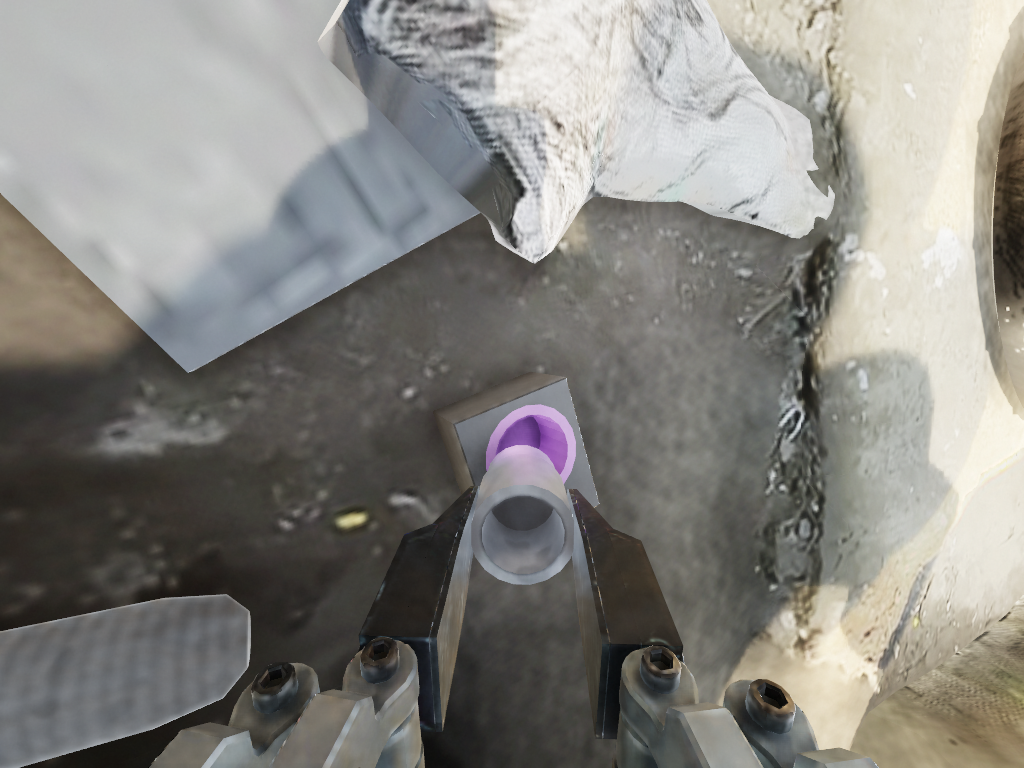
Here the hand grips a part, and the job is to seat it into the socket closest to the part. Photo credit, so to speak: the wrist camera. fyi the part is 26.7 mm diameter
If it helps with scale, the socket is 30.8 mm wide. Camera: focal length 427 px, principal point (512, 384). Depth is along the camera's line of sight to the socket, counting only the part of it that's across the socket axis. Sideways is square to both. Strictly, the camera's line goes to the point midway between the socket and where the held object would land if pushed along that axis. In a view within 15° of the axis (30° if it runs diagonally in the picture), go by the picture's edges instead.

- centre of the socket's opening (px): (533, 454)
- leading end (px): (521, 478)
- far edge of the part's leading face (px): (549, 498)
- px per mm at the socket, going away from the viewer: 2.3
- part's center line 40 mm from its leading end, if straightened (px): (588, 524)
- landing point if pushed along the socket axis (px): (506, 468)
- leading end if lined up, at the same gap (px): (550, 463)
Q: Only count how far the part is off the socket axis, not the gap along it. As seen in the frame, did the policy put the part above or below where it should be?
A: Below
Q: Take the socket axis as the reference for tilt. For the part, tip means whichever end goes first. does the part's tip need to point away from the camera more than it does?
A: no
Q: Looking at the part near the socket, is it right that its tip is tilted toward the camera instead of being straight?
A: No
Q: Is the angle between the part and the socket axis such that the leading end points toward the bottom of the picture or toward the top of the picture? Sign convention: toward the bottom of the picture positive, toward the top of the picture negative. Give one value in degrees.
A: -16
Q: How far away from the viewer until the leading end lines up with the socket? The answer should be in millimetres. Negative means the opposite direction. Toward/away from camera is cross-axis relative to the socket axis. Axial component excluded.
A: 7
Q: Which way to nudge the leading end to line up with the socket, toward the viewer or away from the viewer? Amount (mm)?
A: away, 7 mm
